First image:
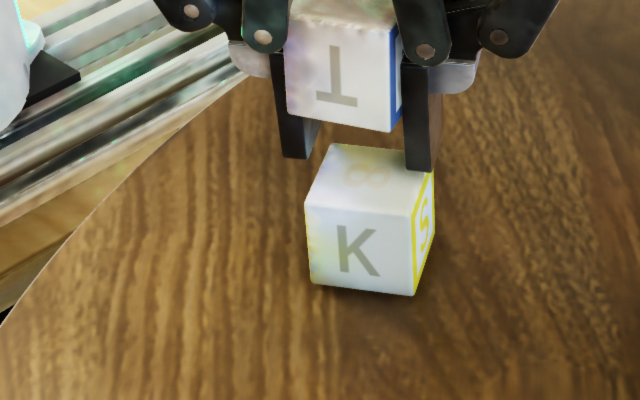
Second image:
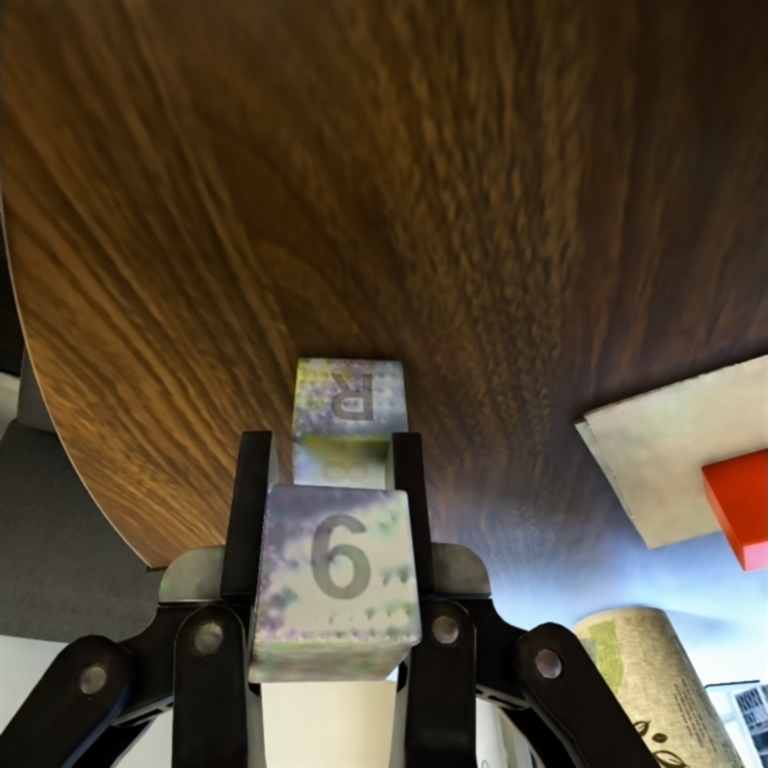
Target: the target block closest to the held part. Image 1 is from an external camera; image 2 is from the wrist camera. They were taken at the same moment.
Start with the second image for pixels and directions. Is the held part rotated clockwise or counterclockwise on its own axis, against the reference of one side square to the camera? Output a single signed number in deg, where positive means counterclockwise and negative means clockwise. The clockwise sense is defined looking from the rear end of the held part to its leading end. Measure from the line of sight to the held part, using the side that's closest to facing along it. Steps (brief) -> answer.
Across its leading end, its midline runs from [263, 514] to [391, 521]
Square to the camera, that would run from [264, 519] to [393, 516]
So it's rolled about 9° clockwise
=> -9
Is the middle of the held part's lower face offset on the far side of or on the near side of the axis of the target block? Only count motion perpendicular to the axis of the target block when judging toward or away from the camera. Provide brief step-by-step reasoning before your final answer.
The second image: leading end at [329, 517], target block at [348, 472]
The first image: leading end at [358, 95], target block at [369, 176]
Let g be the gap along the axis, d the offset away from the second image's camera, and s the offset to the right in the second image
s ≈ -4.6 mm
In the second image it looks 10.3 mm out along the axis: 0.85 g + 0.53 d + 0.01 s = 10.3
In the first image it looks 21.9 mm out along the axis: 0.81 g - 0.57 d - 0.13 s = 21.9
Solving: g = 18.8 mm, d = -10.6 mm
=> Near side
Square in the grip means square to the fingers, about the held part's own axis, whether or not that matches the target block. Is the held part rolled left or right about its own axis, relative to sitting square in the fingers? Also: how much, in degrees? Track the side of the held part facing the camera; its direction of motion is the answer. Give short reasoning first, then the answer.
Across its leading end, its midline runs from [263, 514] to [391, 521]
Square in the fingers, that would run from [264, 519] to [393, 516]
So it's rolled about 9° right
=> 9° right
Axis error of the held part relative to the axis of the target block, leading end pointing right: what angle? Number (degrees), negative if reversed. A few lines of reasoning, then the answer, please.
Leading end at [329, 517]
30 mm back along its center line: [328, 660]
If it were straight, that would be at [326, 660]
The difference has a component of 2.2 px right
At about 5.24 px/mm, that's 2.2 / 5.24 = 0.4 mm
Its rear end leans asin(0.4 / 30) = 1° that way, so its leading end points left
=> -1
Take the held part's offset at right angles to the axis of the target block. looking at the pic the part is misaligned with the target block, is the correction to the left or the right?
to the right
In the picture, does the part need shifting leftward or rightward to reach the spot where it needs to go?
It needs shifting rightward.
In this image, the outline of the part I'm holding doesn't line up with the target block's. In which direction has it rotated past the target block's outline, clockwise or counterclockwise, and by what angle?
Clockwise, 8°.
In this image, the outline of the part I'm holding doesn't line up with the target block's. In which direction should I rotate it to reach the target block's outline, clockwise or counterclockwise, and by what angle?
Counterclockwise, 8°.
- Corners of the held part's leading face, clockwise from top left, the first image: [328, 58], [428, 77], [390, 135], [285, 115]
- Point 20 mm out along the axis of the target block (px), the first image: [366, 115]
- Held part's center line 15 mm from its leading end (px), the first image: [356, 48]
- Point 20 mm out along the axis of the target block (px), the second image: [348, 542]
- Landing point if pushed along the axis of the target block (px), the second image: [330, 449]
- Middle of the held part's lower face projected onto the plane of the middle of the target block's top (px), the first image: [361, 153]
